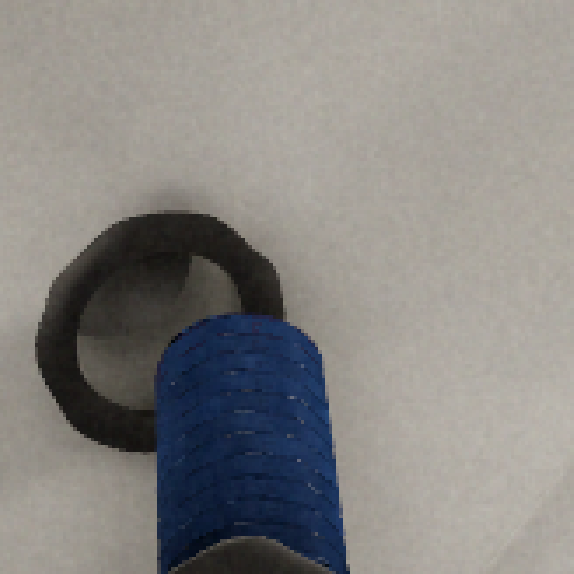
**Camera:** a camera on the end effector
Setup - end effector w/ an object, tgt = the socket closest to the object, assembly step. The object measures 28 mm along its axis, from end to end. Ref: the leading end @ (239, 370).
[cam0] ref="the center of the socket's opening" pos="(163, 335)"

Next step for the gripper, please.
Tilt the object's back end 14° right and 16° up in the image, pivoting on its leading end. Shift the object 2.7 mm left and 0.5 mm up in the image. Then guide it straight in.
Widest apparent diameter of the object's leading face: 168 px
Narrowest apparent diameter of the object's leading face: 129 px
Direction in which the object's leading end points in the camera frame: [-0.01, -0.52, 0.85]
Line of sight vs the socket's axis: 29°
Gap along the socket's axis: 3.7 mm
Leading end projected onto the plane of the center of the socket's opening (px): (215, 339)
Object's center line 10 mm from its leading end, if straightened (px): (310, 465)
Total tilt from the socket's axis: 22°
